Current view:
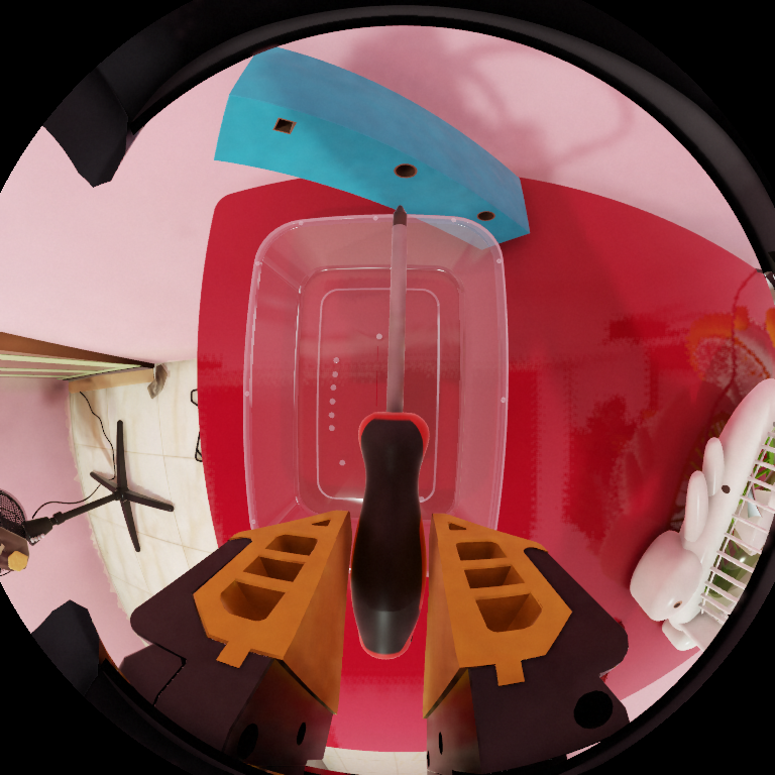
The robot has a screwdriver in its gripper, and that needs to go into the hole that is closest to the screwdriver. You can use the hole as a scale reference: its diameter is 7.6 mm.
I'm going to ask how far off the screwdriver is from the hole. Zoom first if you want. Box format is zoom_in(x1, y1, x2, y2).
zoom_in(310, 110, 480, 280)
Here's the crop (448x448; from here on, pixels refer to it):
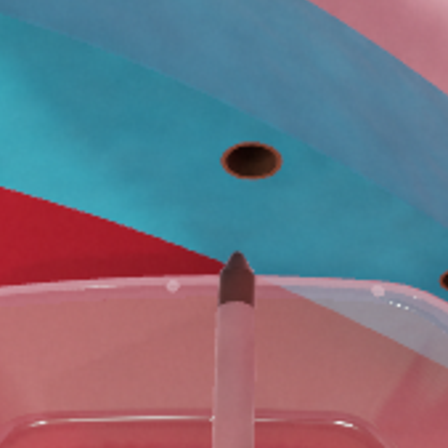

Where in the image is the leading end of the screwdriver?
(237, 253)

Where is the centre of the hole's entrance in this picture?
(251, 161)

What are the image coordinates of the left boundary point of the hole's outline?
(225, 161)

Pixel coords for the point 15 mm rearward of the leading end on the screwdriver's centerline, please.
(235, 350)

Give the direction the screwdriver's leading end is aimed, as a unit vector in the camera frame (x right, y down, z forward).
[0.03, -1.00, 0.02]

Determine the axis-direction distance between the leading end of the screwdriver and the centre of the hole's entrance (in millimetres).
22.8

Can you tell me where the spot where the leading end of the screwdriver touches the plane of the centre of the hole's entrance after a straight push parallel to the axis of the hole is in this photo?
(238, 132)

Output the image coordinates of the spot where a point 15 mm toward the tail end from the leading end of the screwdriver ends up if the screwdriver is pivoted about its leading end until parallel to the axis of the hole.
(236, 351)

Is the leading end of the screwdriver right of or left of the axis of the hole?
Left

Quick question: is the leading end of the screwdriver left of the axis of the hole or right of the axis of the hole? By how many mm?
1.9 mm left

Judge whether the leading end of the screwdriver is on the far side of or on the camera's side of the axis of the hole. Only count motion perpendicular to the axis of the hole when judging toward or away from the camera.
Camera's side

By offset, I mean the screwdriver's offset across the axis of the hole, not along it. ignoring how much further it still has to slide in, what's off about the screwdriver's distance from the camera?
it's too close
